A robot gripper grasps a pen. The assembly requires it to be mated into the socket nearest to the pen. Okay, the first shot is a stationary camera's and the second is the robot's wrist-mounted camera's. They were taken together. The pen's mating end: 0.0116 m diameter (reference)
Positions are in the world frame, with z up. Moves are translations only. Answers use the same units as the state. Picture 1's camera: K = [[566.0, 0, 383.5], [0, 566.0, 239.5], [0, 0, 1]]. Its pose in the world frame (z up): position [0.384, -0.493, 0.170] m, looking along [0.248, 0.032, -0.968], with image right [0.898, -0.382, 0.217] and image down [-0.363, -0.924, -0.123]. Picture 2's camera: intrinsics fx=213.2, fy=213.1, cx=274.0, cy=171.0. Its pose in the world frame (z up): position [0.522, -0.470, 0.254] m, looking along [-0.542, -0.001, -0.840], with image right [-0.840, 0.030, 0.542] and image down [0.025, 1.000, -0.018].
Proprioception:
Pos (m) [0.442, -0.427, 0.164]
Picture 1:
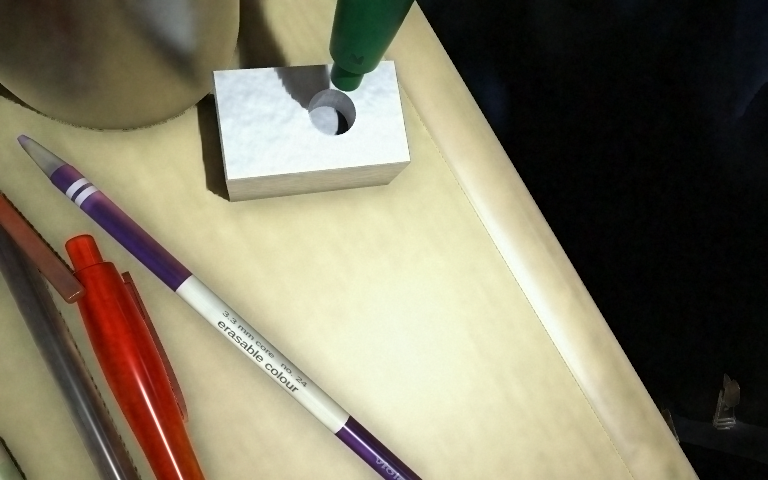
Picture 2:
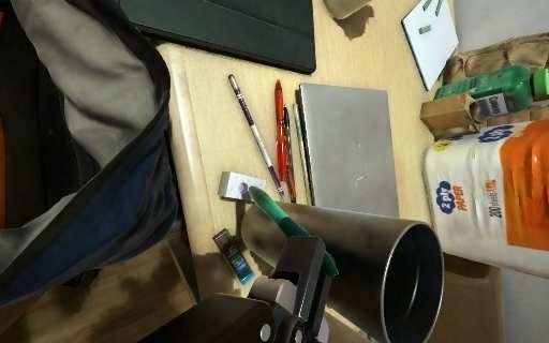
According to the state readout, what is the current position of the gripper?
[0.442, -0.427, 0.164]
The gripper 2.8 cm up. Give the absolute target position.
[0.442, -0.427, 0.192]
